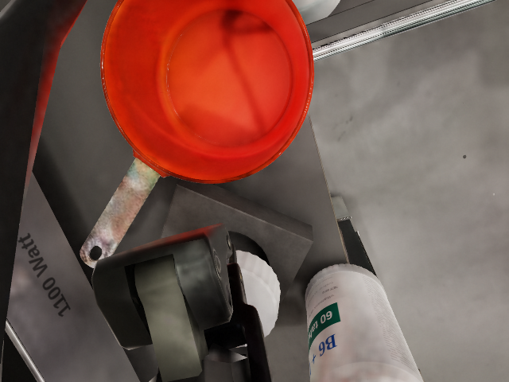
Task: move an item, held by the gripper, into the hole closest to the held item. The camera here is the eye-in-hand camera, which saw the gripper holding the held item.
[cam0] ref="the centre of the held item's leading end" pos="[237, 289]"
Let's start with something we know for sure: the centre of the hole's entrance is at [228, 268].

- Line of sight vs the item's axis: 34°
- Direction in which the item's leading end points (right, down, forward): [0.12, -0.26, 0.96]
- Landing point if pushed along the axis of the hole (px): [240, 277]

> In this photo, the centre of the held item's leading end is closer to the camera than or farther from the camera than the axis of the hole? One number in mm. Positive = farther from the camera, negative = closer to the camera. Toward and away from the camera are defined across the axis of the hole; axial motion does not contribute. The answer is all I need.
3.4

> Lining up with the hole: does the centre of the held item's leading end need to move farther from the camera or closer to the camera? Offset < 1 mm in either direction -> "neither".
Closer

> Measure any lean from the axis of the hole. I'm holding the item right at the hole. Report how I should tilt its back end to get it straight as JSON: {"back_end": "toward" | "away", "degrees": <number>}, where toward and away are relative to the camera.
{"back_end": "away", "degrees": 3}

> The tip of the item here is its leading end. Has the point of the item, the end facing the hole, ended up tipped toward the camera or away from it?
Away from it
